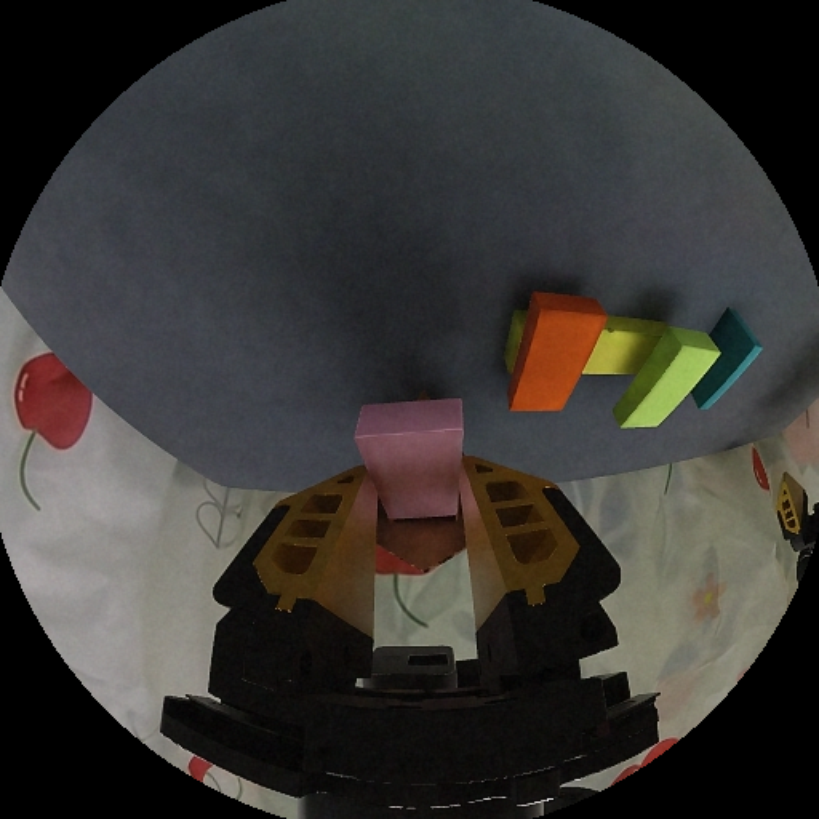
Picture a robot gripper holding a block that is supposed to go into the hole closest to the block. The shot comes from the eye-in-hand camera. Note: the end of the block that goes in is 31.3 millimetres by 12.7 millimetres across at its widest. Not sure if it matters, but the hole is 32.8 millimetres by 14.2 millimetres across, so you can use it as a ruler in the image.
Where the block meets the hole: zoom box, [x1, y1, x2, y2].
[370, 400, 530, 560]
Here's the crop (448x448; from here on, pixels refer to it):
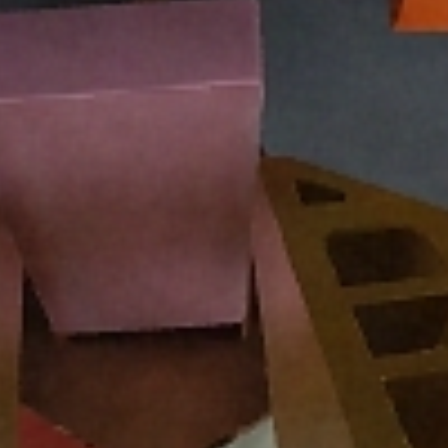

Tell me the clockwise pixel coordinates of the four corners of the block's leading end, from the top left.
(57, 268), (242, 258), (248, 327), (55, 336)

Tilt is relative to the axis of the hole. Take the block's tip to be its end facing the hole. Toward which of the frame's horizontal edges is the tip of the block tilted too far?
Toward the bottom edge

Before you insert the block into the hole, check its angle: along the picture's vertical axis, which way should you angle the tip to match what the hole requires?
Up

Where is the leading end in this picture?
(150, 298)

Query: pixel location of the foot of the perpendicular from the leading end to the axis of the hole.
(152, 299)

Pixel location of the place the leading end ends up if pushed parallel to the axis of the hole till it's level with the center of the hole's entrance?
(150, 300)

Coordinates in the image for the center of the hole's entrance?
(152, 302)

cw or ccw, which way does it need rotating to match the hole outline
cw

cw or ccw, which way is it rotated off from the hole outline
ccw

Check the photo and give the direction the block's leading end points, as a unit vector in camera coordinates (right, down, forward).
[0.10, 0.68, 0.73]
